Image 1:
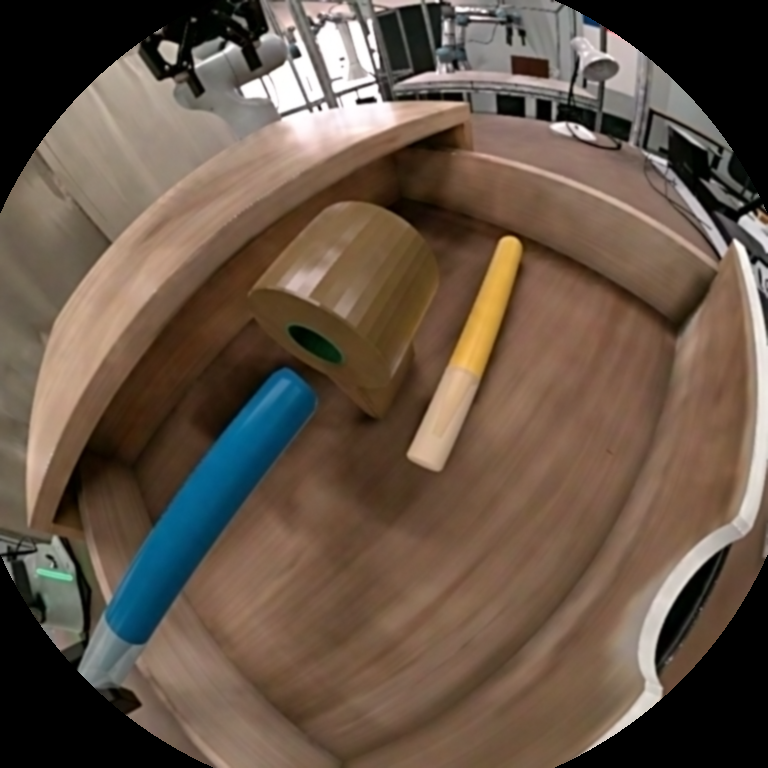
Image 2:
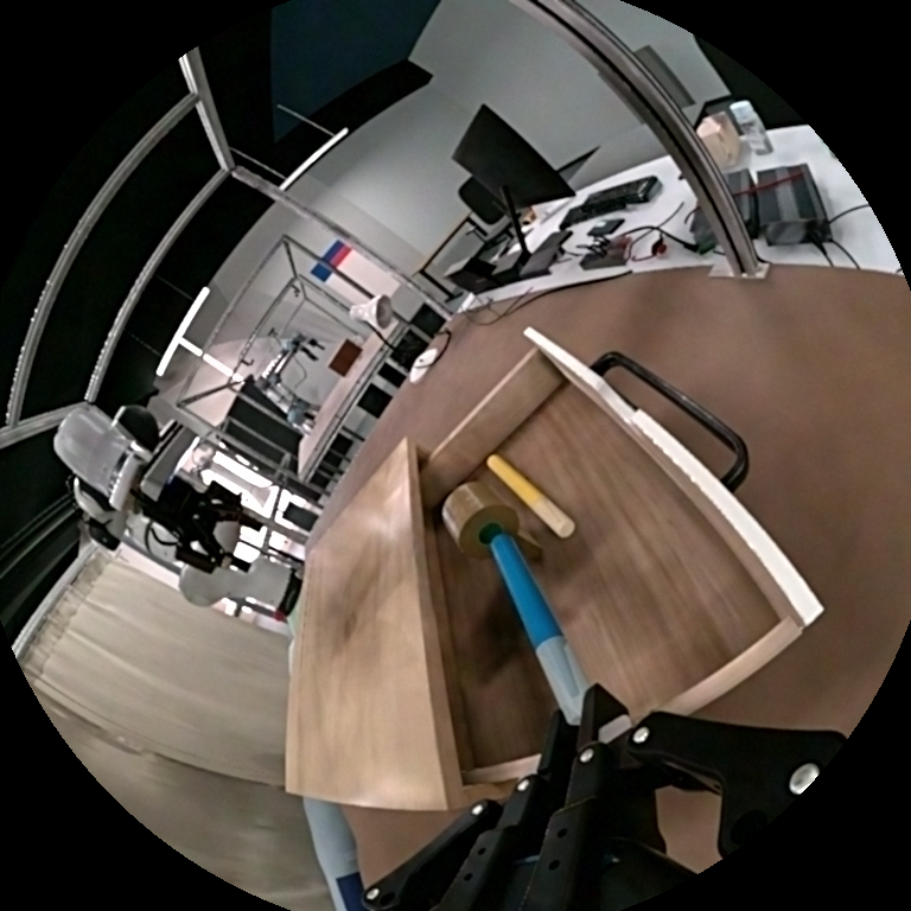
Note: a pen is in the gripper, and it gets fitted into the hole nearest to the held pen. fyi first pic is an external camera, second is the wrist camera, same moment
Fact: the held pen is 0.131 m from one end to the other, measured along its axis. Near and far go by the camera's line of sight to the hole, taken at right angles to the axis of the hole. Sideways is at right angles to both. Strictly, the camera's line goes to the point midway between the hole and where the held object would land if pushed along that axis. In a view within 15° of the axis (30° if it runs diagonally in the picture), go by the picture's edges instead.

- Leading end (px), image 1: (300, 383)
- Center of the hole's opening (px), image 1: (314, 344)
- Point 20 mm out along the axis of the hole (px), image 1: (276, 406)
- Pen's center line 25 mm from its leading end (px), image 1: (241, 456)
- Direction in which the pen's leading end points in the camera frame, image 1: [0.54, -0.73, 0.43]
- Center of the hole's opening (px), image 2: (490, 533)
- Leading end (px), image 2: (500, 541)
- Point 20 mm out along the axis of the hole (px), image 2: (503, 550)
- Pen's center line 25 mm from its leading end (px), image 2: (511, 563)
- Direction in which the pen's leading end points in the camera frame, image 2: [-0.15, -0.33, 0.93]
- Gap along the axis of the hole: 11.2 mm
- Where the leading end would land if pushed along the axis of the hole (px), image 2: (493, 532)
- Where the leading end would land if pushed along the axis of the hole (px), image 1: (321, 349)
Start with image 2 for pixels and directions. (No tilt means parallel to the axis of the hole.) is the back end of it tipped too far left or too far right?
left
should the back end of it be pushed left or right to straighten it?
right
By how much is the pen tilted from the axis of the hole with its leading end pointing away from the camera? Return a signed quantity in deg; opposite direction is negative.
8
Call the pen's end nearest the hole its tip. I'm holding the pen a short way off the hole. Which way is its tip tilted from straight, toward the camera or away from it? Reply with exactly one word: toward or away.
away
